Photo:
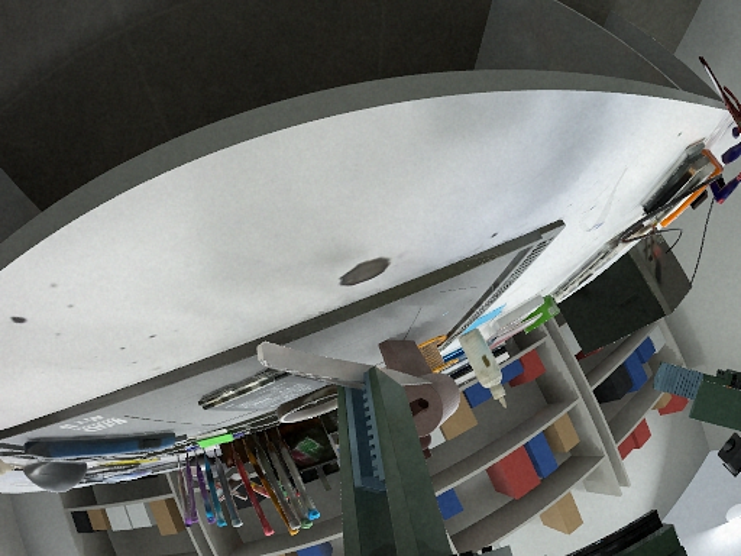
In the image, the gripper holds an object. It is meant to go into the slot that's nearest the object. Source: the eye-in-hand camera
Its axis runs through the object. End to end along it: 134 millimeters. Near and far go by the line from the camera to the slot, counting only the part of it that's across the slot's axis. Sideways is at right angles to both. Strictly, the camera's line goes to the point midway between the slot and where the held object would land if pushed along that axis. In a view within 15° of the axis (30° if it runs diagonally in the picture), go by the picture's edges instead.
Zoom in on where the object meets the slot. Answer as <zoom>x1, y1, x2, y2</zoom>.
<zoom>360, 320, 510, 470</zoom>
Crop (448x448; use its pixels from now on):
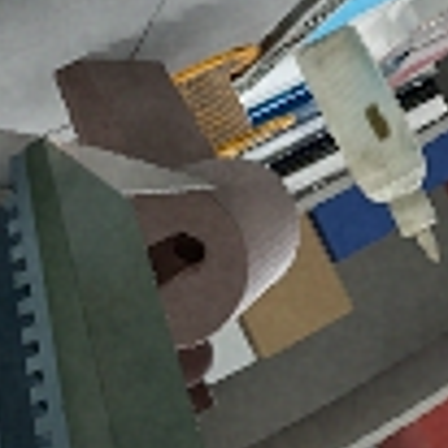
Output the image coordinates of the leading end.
[174, 200]
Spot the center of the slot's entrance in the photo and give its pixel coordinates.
[159, 265]
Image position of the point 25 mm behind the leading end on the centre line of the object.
[131, 193]
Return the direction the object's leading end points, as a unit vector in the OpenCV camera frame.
[0.45, 0.36, 0.81]
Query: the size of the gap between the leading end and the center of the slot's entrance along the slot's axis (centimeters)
0.43 cm
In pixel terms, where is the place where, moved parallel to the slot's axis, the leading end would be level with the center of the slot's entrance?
[181, 198]
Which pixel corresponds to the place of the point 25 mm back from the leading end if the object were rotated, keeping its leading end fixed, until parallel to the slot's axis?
[131, 217]
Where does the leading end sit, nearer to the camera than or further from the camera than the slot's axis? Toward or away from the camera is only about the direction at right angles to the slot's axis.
nearer
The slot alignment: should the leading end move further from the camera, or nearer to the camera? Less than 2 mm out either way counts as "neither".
further
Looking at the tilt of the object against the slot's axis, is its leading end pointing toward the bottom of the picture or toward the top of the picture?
down
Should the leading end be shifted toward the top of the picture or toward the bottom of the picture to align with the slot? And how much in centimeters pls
down, 1.14 cm
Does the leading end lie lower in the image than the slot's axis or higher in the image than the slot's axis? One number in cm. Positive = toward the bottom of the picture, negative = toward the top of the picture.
-1.14
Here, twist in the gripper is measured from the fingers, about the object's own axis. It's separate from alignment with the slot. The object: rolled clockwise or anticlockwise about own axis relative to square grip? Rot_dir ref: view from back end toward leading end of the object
clockwise
